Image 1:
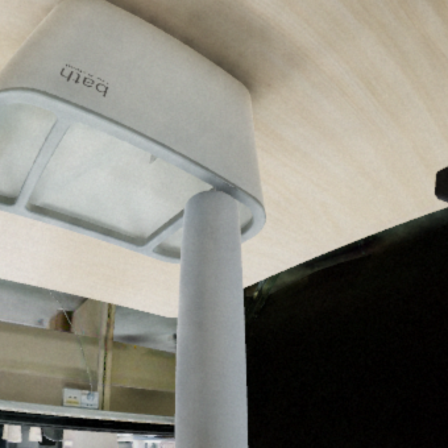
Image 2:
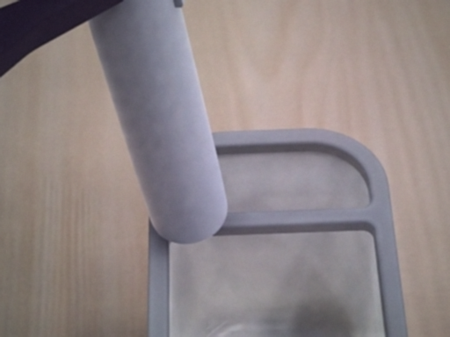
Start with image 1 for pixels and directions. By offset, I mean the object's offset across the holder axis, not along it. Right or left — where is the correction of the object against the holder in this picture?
Left
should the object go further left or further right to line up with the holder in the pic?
further left
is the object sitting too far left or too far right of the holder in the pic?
too far right
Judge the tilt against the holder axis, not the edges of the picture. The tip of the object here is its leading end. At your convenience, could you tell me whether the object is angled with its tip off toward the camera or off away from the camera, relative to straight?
Away
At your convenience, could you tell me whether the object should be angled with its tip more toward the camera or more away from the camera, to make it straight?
Toward
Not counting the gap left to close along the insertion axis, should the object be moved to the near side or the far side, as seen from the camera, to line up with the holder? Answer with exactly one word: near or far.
far
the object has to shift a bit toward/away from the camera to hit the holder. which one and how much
away, 31 mm
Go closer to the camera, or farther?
Farther.
